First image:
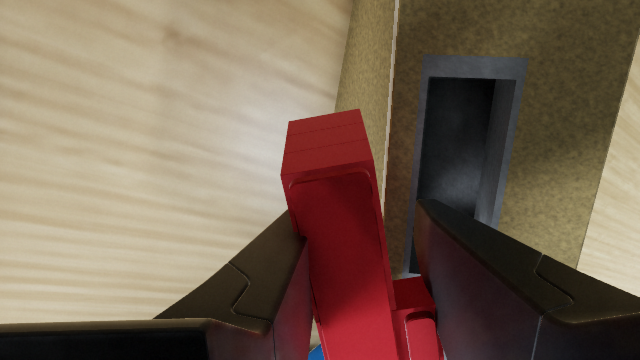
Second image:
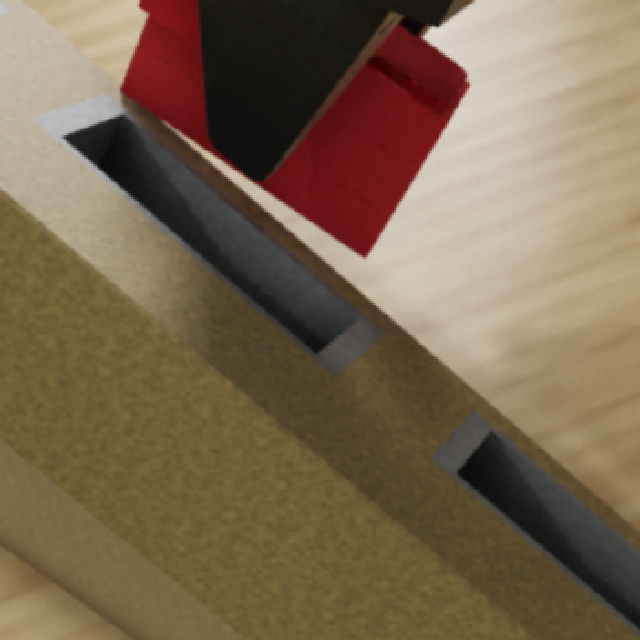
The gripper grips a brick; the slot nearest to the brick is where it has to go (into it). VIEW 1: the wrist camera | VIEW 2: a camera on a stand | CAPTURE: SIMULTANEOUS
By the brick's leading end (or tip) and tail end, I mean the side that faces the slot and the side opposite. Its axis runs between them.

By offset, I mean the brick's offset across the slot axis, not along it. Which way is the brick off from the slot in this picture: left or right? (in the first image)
left
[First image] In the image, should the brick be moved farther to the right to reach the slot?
Yes
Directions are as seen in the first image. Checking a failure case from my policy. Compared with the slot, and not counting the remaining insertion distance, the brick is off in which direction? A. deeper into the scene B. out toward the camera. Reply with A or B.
A
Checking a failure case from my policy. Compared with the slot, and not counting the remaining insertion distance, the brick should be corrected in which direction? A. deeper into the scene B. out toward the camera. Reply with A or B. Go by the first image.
B
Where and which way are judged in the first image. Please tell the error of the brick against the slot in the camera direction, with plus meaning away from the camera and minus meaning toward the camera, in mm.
+4.0 mm
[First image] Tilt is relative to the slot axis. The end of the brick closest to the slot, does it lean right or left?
It leans left.
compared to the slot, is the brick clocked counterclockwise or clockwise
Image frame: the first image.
counterclockwise
